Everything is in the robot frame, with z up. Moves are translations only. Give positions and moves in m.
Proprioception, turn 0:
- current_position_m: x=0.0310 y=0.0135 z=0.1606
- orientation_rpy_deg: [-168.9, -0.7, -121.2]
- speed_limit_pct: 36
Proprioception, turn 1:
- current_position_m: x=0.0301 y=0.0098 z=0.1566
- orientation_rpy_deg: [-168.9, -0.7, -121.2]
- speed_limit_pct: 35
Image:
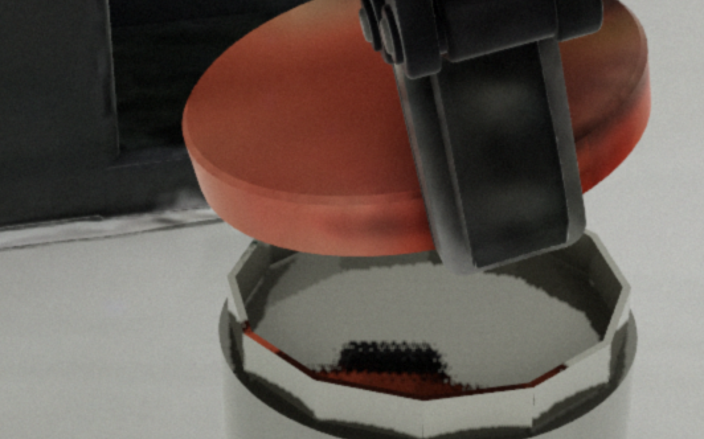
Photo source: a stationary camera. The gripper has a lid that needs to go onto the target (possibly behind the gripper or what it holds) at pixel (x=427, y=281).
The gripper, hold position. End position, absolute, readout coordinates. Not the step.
x=0.0301 y=0.0098 z=0.1566
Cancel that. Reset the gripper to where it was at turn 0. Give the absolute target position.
x=0.0310 y=0.0135 z=0.1606
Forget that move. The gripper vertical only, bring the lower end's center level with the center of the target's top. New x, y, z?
x=0.0301 y=0.0098 z=0.1276
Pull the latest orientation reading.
[-168.9, -0.7, -121.2]
